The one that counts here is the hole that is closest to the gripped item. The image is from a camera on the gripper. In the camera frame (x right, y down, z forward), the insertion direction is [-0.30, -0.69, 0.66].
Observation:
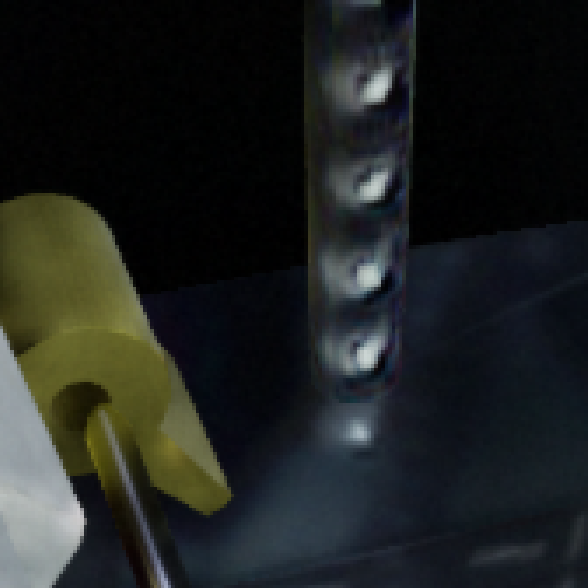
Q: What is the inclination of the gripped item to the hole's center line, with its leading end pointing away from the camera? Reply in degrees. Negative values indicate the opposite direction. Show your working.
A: If it were straight, the gripped item would be seen about 41° from end-on
It's seen about 45° from end-on
Its tail end leans 45 - 41 = 4° away from the camera, so its leading end points towards the camera
Answer: -4
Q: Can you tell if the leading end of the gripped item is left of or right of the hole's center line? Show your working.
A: Leading end at x=101, y=411, hole at x=80, y=406
Gap along the axis ≈ 3.0 mm
Pushed straight in, it lands at x=97, y=401
Its miss has a component of 17.9 px right
Scale that way ≈ 5.6 px/mm
Offset = 17.9 / 5.6 = 3.2 mm
Answer: Right
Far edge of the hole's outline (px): x=87, y=428
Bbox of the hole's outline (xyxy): [50, 381, 110, 430]
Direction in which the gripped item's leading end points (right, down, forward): [-0.33, -0.73, 0.61]
